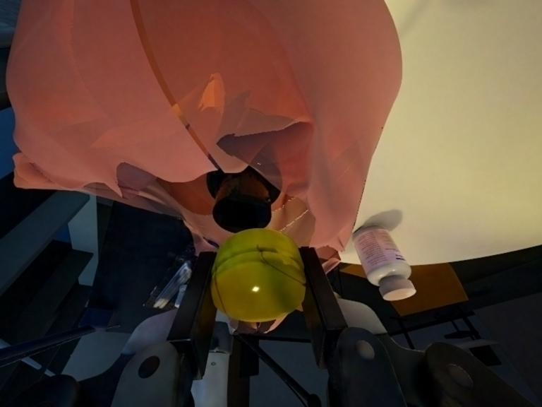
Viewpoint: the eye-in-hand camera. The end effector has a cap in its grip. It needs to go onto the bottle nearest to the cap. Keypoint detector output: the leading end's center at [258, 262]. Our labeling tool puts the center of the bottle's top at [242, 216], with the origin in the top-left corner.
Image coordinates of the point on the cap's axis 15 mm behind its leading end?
[259, 290]

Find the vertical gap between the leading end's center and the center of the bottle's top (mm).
26.5 mm

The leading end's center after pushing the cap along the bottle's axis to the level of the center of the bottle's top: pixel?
[258, 219]

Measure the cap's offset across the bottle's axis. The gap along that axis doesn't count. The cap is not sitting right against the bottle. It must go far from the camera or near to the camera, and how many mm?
Near to the camera, by 2.6 mm.

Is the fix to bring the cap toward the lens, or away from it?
Toward the lens, 2.6 mm.

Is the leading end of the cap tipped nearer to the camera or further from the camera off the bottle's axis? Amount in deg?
further, 15 degrees

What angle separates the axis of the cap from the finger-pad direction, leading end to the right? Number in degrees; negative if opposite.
1

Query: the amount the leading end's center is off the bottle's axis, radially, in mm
9.6 mm
